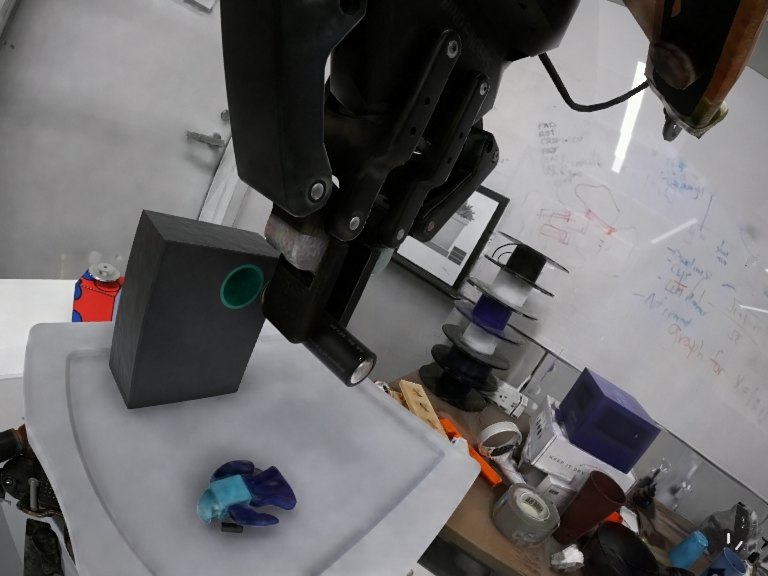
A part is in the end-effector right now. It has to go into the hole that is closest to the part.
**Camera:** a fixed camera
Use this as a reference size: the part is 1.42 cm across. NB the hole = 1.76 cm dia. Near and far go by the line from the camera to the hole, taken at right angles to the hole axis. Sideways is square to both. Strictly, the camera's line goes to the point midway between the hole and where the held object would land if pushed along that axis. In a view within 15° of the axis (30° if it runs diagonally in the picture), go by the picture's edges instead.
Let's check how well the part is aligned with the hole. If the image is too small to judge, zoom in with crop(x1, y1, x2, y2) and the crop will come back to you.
crop(200, 180, 430, 410)
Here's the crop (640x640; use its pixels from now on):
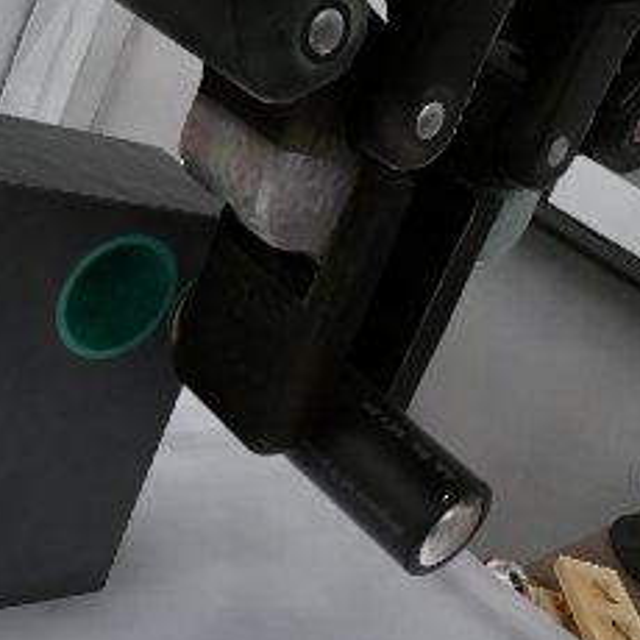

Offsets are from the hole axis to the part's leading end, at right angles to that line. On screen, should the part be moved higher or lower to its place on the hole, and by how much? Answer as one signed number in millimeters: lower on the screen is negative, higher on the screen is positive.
-7.7 mm

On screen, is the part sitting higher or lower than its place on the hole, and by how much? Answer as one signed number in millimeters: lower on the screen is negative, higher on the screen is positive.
+7.7 mm

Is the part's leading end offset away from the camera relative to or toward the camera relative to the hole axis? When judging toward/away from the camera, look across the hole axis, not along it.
Away

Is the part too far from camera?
Yes

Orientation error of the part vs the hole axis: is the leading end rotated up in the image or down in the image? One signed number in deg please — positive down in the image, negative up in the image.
-1

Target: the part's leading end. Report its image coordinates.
(202, 304)

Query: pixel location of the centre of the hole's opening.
(118, 298)

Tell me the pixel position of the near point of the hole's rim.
(85, 267)

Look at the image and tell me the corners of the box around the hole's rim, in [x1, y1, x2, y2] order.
[65, 243, 168, 350]

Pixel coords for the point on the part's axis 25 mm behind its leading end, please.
(312, 407)

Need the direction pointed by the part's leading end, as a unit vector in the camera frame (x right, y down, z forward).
[-0.72, -0.52, 0.46]

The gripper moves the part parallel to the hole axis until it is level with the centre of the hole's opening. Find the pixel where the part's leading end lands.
(168, 272)

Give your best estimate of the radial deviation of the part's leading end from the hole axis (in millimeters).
8.7
